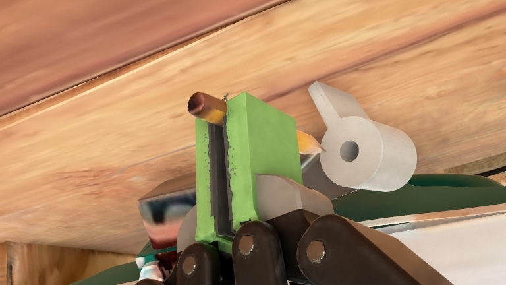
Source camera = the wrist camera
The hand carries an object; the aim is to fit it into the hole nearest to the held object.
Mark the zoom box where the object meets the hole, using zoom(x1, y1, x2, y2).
zoom(270, 120, 380, 230)
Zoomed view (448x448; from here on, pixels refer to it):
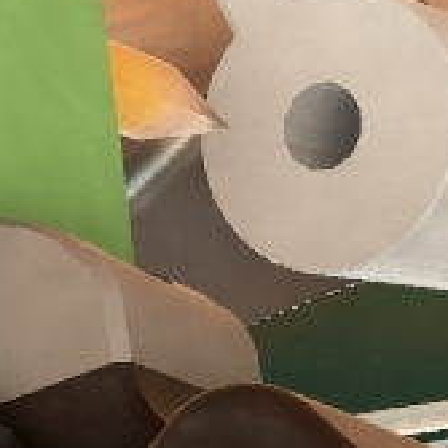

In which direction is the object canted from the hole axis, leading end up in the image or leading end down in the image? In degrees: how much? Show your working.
Leading end at (229, 128)
10 mm back along its center line: (169, 106)
If it were straight, that would be at (165, 115)
The difference has a component of 9.3 px up in the image
At about 11.41 px/mm, that's 9.3 / 11.41 = 0.8 mm
Its tail end leans asin(0.8 / 10) = 5° that way, so its leading end points down in the image
So: 5 deg down

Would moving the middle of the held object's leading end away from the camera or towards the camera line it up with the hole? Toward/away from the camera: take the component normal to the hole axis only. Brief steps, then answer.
Leading end at (229, 128), hole at (322, 126)
Gap along the axis ≈ 14.3 mm
Pushed straight in, it lands at (311, 145)
Its miss has a component of 6.6 px away from the camera
Scale that way ≈ 8.99 px/mm
Offset = 6.6 / 8.99 = 0.7 mm
So: Towards

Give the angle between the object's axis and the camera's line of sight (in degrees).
33

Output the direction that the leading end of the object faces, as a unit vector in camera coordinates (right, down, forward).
[0.63, 0.21, 0.75]

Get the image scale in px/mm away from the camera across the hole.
9.0
